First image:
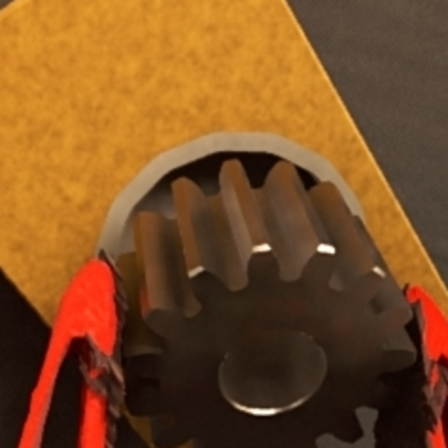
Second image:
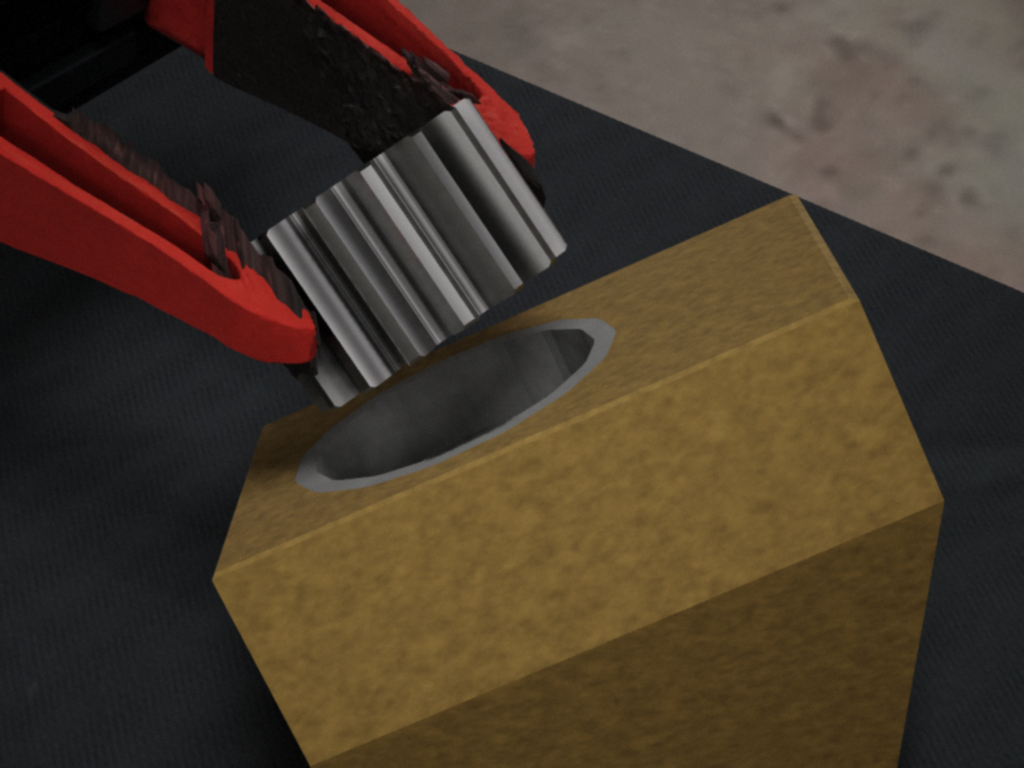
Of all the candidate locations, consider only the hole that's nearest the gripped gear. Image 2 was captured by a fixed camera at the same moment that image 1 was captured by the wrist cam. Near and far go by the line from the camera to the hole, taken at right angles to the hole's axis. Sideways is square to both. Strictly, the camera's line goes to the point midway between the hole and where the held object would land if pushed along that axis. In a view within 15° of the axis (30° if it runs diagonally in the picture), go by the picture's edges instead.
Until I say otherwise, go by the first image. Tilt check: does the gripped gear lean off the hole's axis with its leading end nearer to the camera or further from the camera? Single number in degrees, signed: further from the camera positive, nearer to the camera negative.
-11
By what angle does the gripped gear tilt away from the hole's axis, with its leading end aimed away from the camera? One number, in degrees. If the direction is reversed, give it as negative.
-11
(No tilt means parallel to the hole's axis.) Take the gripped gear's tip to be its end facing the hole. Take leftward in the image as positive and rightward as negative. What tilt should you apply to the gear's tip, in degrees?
7°
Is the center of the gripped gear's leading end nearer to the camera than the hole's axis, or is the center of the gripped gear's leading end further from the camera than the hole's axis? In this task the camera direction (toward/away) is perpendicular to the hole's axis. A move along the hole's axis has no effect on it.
nearer
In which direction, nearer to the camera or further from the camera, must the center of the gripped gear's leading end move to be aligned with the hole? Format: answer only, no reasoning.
further
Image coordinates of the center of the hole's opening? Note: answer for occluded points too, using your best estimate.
(236, 269)
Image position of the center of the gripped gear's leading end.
(243, 272)
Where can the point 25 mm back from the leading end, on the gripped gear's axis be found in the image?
(272, 370)
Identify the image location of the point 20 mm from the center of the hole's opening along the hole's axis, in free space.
(259, 315)
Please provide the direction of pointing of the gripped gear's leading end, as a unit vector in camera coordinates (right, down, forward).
[-0.16, -0.55, 0.82]
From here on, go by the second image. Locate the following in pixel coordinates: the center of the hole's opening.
(454, 401)
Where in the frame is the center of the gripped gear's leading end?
(445, 329)
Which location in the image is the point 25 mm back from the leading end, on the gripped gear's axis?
(346, 183)
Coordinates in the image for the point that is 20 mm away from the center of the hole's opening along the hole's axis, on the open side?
(395, 279)
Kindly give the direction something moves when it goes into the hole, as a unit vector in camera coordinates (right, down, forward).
[0.41, 0.87, 0.26]
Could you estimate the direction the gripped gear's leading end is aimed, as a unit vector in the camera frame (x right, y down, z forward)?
[0.56, 0.82, 0.11]
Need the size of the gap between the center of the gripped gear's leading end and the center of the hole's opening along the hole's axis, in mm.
10.7 mm
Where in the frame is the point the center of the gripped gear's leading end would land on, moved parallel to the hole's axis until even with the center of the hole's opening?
(476, 394)
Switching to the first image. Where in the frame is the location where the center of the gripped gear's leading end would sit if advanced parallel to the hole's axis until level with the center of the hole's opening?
(232, 250)
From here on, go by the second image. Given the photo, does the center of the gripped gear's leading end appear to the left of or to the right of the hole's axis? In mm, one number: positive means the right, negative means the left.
3.4
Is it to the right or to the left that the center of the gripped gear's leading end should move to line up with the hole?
left
